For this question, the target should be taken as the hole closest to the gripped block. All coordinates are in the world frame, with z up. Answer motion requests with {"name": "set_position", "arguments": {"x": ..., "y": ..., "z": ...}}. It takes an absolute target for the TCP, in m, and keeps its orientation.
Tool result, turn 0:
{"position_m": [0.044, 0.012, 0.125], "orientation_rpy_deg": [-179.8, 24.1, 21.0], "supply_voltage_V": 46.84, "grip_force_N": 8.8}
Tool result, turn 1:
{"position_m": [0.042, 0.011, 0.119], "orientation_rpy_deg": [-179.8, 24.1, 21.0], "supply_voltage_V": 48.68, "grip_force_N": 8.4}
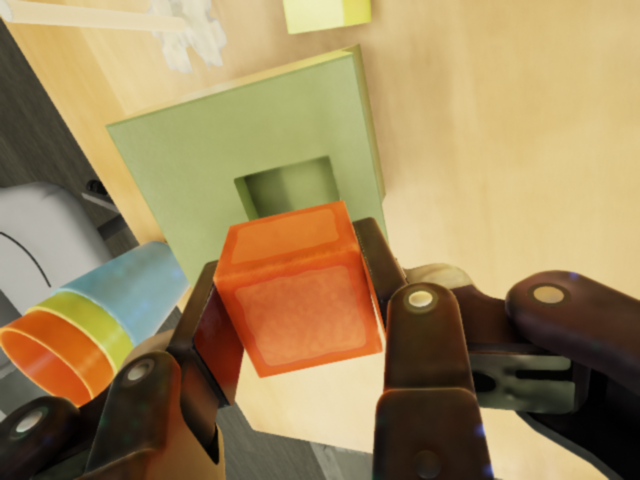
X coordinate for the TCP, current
0.042
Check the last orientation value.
[-179.8, 24.1, 21.0]
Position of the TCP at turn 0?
[0.044, 0.012, 0.125]
